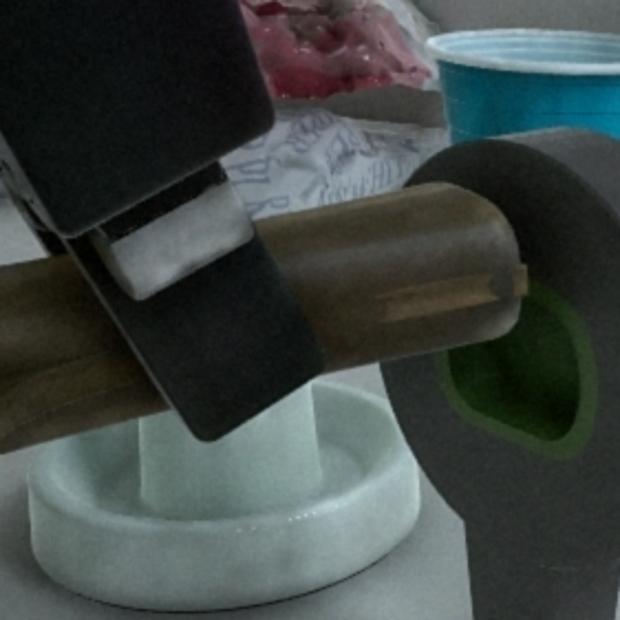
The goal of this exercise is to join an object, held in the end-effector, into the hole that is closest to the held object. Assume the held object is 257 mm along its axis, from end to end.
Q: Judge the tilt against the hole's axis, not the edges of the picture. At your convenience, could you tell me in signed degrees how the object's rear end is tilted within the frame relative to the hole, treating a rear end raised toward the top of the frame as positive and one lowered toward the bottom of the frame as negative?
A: +2°

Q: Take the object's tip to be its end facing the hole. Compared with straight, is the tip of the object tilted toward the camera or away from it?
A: The tip is tilted 11° toward the camera.

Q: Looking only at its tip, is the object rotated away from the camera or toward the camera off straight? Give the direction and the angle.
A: Toward the camera, 11°

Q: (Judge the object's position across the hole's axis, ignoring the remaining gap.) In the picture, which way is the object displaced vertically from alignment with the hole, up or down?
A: Up

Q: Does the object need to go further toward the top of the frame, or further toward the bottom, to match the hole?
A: Further toward the bottom

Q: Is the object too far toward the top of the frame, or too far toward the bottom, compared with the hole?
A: Too far toward the top

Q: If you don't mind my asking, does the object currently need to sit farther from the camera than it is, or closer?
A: farther
